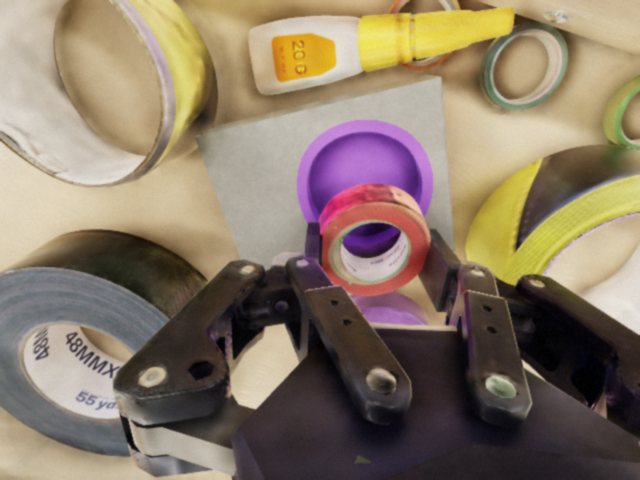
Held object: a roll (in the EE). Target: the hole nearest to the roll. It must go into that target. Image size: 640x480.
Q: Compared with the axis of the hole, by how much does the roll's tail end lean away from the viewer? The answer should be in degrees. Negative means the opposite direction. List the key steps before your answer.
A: If it were straight, the roll would be seen about 25° from end-on
It's seen about 35° from end-on
Its tail end leans 35 - 25 = 10° away from the viewer, so its leading end points toward the viewer
Answer: 10
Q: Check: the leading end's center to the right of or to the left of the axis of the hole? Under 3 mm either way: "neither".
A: neither
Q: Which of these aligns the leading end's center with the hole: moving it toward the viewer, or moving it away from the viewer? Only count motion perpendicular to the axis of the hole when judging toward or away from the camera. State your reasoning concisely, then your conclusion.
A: Leading end at (369, 231), hole at (362, 193)
Gap along the axis ≈ 5.3 mm
Pushed straight in, it lands at (368, 227)
Its miss has a component of 34.5 px away from the viewer
Scale that way ≈ 1.92 px/mm
Offset = 34.5 / 1.92 = 18.0 mm
Answer: toward
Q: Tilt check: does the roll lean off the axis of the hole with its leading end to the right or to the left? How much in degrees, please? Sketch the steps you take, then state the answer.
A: Leading end at (369, 231)
10 mm back along its center line: (371, 243)
If it were straight, that would be at (370, 241)
The difference has a component of 0.9 px to the right
At about 2.21 px/mm, that's 0.9 / 2.21 = 0.4 mm
Its tail end leans asin(0.4 / 10) = 2° that way, so its leading end points to the left
Answer: 2° left
